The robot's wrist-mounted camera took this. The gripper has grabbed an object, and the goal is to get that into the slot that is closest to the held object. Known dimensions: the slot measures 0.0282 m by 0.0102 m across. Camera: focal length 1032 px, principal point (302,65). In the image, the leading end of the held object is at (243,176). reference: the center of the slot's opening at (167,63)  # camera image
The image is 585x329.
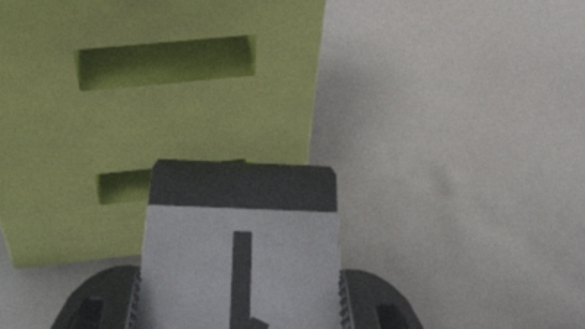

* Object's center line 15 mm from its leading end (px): (241,262)
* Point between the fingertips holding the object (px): (239,300)
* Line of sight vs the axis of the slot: 50°
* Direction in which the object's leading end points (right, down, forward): [-0.02, -0.69, 0.72]
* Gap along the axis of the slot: 22.9 mm
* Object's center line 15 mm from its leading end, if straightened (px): (258,268)
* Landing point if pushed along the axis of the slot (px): (225,57)
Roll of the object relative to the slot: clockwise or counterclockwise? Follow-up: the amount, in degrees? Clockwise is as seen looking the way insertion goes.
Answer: 2° clockwise
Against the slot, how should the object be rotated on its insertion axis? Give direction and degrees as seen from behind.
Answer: Anticlockwise 2°
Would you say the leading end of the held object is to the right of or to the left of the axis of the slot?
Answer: Right
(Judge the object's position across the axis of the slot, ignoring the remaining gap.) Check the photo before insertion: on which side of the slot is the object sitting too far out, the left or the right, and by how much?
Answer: The right, 9.1 mm
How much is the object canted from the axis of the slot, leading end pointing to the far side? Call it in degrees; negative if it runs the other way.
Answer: 7
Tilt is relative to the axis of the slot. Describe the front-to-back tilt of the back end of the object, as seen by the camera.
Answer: Leaning toward the camera
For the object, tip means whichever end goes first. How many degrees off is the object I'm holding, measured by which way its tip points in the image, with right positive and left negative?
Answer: 9°
